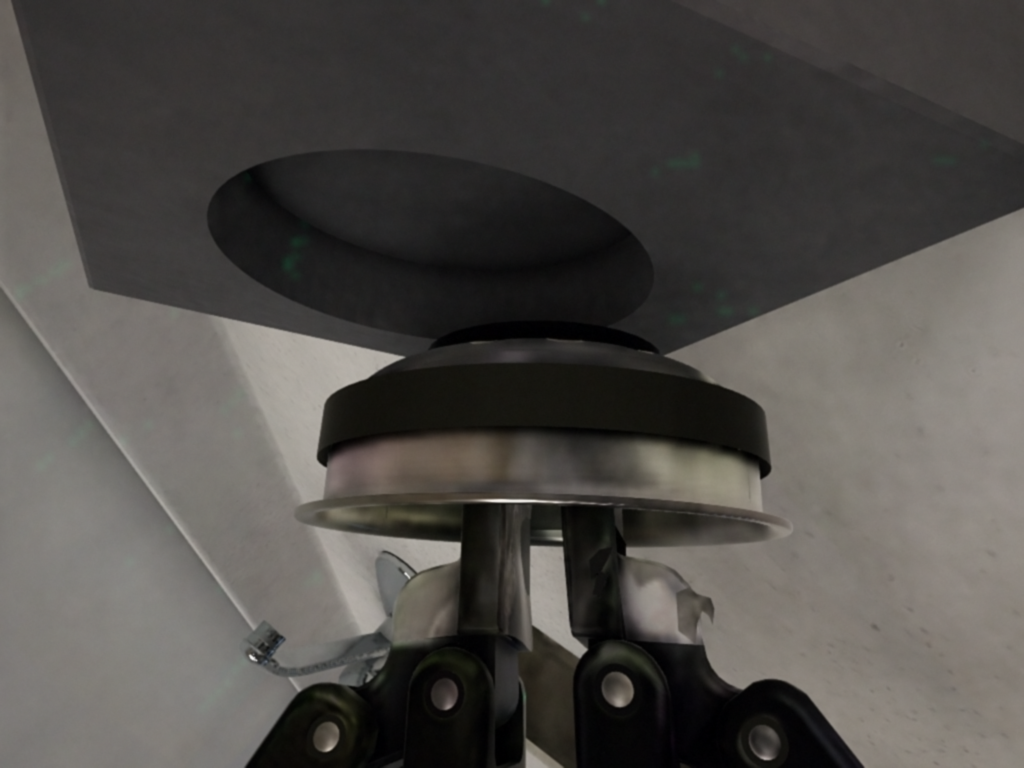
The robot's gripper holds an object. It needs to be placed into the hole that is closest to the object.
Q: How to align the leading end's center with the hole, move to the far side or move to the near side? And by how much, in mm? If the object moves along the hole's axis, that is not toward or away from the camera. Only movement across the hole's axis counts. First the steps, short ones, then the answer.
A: Leading end at (543, 360), hole at (434, 271)
Gap along the axis ≈ 14.0 mm
Pushed straight in, it lands at (550, 288)
Its miss has a component of 3.3 px to the far side
Scale that way ≈ 2.12 px/mm
Offset = 3.3 / 2.12 = 1.6 mm
Answer: near side, 1.6 mm
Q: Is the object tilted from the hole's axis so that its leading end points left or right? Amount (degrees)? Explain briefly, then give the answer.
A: Leading end at (543, 360)
30 mm back along its center line: (539, 528)
If it were straight, that would be at (528, 527)
The difference has a component of 11.6 px right
At about 5.83 px/mm, that's 11.6 / 5.83 = 2.0 mm
Its back end leans asin(2.0 / 30) = 4° that way, so its leading end points left
Answer: left, 4 degrees
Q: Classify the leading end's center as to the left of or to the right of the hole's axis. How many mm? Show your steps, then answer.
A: Leading end at (543, 360), hole at (434, 271)
Gap along the axis ≈ 14.0 mm
Pushed straight in, it lands at (550, 288)
Its miss has a component of 116.5 px right
Scale that way ≈ 5.42 px/mm
Offset = 116.5 / 5.42 = 21.5 mm
Answer: right, 21.5 mm
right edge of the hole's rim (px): (647, 297)
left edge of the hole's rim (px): (217, 245)
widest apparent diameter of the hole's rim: 452 px
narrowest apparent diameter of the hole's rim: 182 px
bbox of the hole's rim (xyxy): [206, 149, 654, 342]
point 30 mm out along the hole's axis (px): (413, 431)
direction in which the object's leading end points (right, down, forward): [0.03, -0.96, 0.27]
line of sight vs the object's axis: 73 degrees
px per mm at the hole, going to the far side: 2.2
